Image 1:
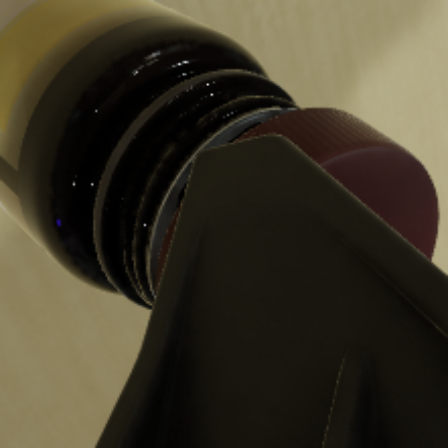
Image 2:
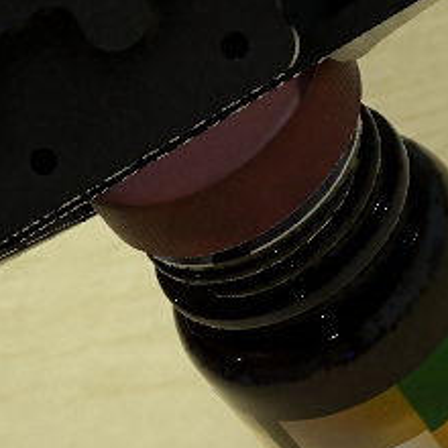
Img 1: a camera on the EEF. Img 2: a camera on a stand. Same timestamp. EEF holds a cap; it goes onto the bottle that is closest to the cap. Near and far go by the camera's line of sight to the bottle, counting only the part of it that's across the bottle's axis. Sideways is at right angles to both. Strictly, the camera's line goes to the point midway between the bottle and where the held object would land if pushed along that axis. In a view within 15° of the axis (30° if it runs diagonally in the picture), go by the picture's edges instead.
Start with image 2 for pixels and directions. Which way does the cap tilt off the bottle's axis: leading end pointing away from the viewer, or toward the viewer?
Away
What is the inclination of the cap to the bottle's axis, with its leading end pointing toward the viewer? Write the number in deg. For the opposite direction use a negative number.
-4
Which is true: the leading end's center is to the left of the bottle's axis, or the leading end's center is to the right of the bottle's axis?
Right
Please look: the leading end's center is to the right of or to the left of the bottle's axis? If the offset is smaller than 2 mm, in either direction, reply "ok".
ok
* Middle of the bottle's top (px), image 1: [256, 227]
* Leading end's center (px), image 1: [279, 239]
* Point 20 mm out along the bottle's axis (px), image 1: [355, 295]
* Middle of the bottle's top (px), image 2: [239, 158]
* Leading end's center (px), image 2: [226, 134]
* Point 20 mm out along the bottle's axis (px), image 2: [166, 62]
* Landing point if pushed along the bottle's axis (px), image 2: [242, 154]
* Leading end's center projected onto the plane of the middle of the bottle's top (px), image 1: [260, 226]
